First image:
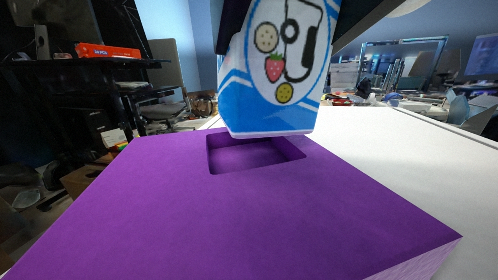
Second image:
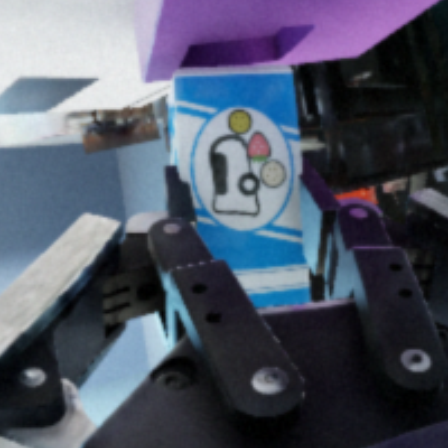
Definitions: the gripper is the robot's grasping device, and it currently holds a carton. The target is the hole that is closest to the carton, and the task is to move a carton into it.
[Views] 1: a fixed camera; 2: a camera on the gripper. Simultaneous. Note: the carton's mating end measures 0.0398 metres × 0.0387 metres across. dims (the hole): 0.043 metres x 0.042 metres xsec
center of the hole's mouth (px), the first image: (248, 144)
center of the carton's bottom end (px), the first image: (259, 124)
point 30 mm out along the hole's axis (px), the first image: (246, 81)
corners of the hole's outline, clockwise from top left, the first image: (205, 134), (270, 125), (309, 157), (208, 176)
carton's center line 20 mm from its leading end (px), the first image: (263, 83)
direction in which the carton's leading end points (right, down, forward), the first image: [-0.06, 0.92, 0.39]
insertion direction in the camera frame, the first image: [0.03, 0.91, 0.41]
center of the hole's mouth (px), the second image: (243, 50)
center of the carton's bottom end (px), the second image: (224, 79)
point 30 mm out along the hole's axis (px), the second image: (259, 135)
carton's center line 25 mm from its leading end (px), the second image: (230, 151)
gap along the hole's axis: 8.6 mm
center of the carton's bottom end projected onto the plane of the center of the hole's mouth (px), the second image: (220, 56)
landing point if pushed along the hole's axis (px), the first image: (260, 139)
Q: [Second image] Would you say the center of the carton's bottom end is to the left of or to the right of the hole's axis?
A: left
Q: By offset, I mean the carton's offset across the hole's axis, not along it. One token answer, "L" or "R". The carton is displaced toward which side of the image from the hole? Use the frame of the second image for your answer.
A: L
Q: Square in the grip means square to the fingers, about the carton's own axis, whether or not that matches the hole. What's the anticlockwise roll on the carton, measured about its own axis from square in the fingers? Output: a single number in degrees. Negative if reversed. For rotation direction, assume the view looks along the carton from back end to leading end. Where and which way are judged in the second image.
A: -1
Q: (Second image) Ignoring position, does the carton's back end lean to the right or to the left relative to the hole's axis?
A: left
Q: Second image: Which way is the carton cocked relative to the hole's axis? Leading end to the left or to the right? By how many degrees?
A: 5° right
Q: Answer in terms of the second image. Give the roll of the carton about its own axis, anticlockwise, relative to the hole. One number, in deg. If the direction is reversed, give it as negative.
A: 2
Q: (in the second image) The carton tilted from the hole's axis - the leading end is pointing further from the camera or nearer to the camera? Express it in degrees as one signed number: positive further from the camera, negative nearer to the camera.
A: 1
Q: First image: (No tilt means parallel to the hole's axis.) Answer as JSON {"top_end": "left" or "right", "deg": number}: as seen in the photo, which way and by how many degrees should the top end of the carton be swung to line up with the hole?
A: {"top_end": "left", "deg": 5}
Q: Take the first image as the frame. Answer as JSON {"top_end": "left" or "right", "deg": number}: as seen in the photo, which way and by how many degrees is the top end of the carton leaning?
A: {"top_end": "right", "deg": 5}
